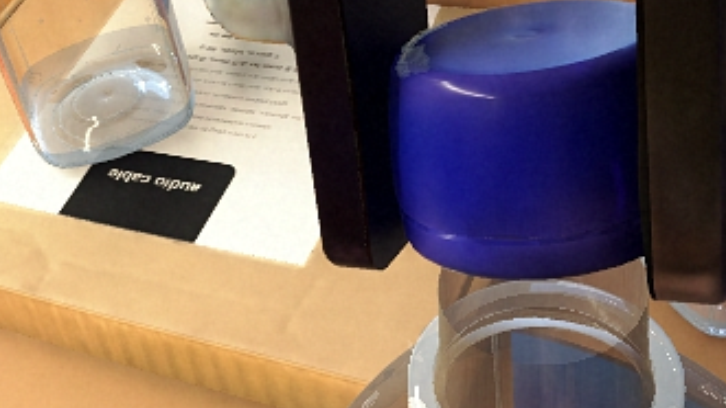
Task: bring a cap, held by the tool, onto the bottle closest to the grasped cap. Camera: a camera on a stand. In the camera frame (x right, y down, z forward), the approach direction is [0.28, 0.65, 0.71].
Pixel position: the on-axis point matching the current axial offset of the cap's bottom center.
(539, 233)
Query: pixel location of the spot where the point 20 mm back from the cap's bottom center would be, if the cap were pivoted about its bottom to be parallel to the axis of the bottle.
(539, 84)
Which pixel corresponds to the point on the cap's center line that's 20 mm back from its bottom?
(526, 50)
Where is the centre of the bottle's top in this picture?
(539, 285)
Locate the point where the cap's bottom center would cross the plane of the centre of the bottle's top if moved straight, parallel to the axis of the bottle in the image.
(540, 273)
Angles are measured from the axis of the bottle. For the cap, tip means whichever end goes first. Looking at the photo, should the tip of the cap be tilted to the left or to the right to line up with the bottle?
To the left.
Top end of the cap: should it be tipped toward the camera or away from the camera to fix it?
toward
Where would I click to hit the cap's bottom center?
(540, 221)
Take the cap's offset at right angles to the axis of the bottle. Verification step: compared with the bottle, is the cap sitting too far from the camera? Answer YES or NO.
YES
